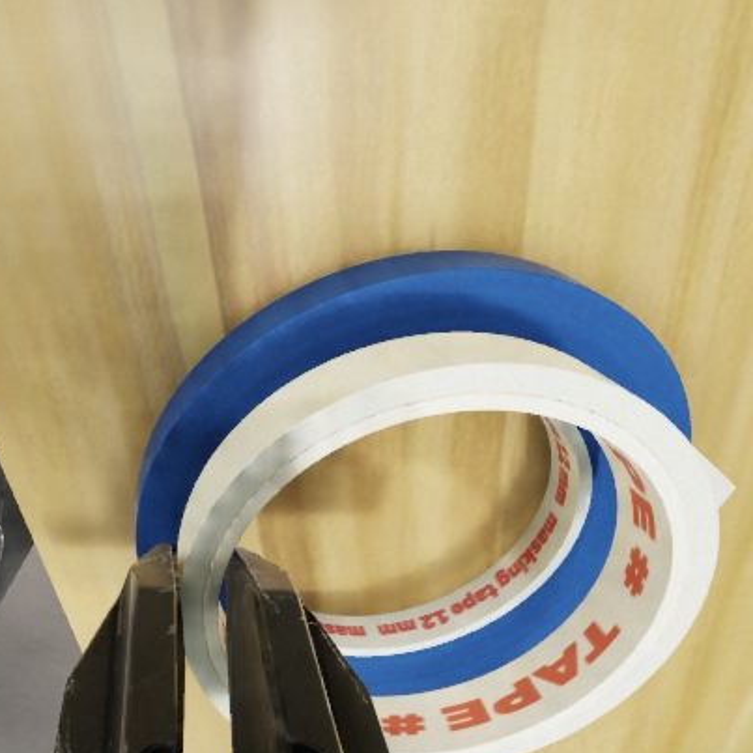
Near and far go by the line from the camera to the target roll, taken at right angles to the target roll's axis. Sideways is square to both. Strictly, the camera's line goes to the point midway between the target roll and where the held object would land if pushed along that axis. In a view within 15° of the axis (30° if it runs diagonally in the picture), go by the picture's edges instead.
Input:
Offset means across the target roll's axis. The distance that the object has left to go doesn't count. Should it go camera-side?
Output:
No.

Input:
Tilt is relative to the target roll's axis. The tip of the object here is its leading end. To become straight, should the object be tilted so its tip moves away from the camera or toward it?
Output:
It should be tilted so its tip moves toward the camera.

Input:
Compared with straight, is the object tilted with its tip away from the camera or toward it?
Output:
It's tilted with its tip away from the camera.

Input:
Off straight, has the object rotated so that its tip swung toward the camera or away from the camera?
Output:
Away from the camera
